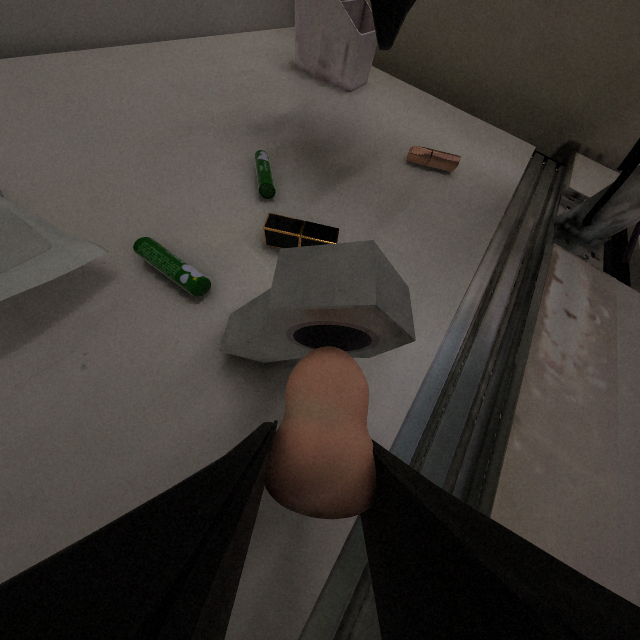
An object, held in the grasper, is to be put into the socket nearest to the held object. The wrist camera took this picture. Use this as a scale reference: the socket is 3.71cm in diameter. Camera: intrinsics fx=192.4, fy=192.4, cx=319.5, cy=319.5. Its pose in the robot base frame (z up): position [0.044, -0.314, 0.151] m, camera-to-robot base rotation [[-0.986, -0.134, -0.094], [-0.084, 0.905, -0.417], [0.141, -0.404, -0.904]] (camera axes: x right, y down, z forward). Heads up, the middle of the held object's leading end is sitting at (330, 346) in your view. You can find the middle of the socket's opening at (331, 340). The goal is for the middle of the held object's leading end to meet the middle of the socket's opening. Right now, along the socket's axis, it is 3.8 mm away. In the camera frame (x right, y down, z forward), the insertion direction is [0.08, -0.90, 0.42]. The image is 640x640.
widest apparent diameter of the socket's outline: 79 px
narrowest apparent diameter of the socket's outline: 26 px
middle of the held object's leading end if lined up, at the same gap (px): (331, 348)
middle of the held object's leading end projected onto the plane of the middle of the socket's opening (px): (330, 339)
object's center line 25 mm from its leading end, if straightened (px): (326, 405)

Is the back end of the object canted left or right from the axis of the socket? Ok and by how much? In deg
0°

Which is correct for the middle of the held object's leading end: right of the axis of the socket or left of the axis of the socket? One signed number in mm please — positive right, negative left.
-0.4

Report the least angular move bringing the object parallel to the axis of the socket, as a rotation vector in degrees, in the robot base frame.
[0, 0, 0]

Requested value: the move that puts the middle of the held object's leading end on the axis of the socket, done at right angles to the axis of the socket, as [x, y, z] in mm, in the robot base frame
[-0.8, 0.0, -1.7]

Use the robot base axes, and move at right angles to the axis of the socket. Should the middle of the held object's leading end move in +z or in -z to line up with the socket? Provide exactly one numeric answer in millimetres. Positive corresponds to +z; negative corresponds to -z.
-1.7

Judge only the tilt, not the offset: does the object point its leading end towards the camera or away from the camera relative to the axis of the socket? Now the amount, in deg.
0°
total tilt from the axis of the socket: 1°
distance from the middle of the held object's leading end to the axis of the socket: 1.9 mm
